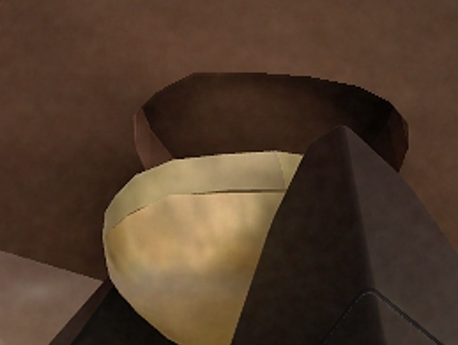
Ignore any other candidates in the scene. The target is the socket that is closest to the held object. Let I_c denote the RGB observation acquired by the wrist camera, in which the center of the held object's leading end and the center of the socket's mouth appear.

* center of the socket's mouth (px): (266, 158)
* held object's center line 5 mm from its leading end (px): (240, 256)
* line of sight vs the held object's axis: 58°
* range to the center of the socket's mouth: 9.3 cm
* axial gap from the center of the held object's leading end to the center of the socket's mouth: 6.6 mm
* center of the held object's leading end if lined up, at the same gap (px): (271, 207)
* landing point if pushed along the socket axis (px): (230, 164)
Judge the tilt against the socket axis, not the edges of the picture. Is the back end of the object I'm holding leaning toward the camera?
No.
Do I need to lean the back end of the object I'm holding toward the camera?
Yes.
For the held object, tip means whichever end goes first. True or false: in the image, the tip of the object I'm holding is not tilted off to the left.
False
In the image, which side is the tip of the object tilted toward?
Left
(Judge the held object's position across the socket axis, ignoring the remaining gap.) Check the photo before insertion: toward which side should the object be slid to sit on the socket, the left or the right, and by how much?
The right, 3.8 mm
